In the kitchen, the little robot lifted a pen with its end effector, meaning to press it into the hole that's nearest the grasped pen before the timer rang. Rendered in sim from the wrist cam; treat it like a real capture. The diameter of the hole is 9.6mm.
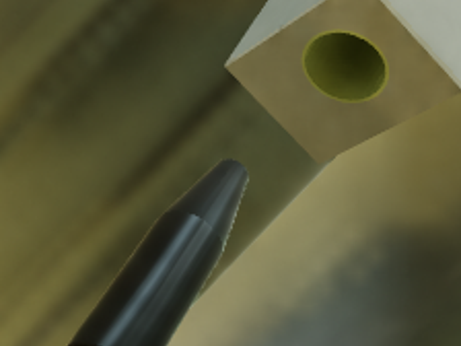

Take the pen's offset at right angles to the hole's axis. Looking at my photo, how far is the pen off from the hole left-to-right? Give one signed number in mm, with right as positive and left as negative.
-4.7 mm
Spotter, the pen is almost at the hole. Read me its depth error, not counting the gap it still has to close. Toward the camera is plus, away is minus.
-6.9 mm
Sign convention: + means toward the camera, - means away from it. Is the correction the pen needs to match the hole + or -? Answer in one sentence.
The correction is +.
